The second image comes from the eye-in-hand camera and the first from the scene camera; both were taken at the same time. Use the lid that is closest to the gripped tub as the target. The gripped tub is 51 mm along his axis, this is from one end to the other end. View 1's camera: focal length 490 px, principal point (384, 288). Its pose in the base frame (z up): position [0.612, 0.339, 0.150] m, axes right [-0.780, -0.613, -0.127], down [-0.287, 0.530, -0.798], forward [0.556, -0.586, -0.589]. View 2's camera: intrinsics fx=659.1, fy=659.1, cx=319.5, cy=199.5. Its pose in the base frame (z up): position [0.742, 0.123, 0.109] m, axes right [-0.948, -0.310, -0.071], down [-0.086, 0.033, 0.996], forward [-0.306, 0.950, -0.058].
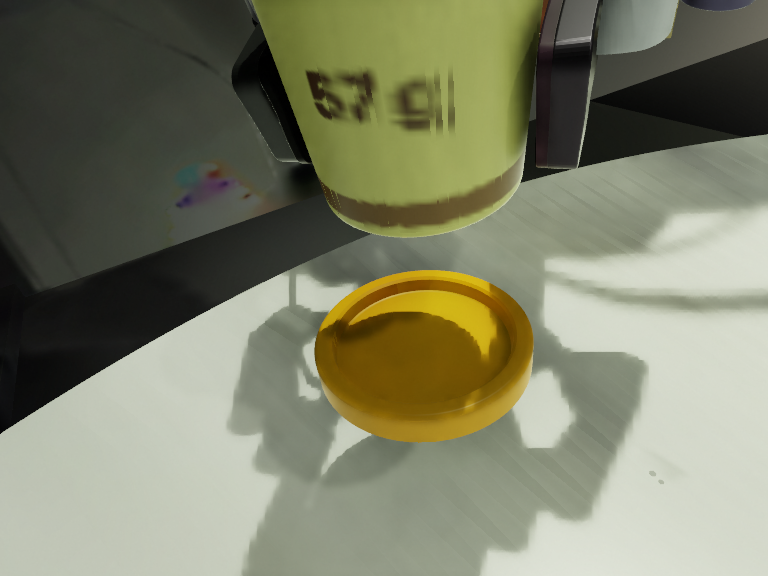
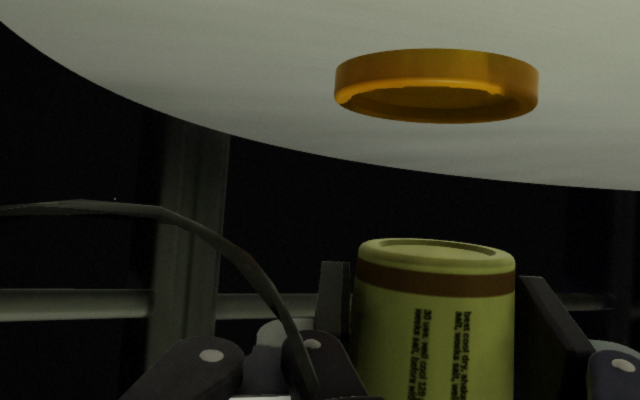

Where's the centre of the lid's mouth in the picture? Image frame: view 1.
(420, 331)
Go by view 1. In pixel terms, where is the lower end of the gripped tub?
(422, 181)
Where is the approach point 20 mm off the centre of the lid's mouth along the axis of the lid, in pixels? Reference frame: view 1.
(412, 259)
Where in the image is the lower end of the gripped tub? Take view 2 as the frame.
(435, 247)
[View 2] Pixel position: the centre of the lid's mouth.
(433, 105)
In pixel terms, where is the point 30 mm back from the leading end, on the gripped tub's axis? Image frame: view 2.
(427, 367)
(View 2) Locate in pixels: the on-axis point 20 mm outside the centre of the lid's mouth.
(428, 183)
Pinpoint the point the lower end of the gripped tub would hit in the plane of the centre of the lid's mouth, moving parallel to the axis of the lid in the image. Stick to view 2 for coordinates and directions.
(444, 102)
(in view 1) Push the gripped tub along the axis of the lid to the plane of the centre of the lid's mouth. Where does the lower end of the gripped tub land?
(434, 321)
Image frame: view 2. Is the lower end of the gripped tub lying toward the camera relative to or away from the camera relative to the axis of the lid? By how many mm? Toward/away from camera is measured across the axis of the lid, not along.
Toward, 4 mm
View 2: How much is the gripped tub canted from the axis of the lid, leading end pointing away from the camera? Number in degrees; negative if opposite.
-7
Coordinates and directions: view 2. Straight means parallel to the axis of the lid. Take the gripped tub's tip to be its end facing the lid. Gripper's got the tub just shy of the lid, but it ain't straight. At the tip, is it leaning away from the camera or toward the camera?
Toward
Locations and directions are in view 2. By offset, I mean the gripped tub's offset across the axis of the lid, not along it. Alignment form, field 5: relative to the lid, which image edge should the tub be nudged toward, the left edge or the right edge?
Left edge
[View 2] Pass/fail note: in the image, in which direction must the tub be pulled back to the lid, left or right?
Left
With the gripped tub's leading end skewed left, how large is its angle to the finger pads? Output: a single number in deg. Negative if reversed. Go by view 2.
+1
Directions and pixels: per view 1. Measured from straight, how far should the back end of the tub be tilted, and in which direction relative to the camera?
7°, away from the camera
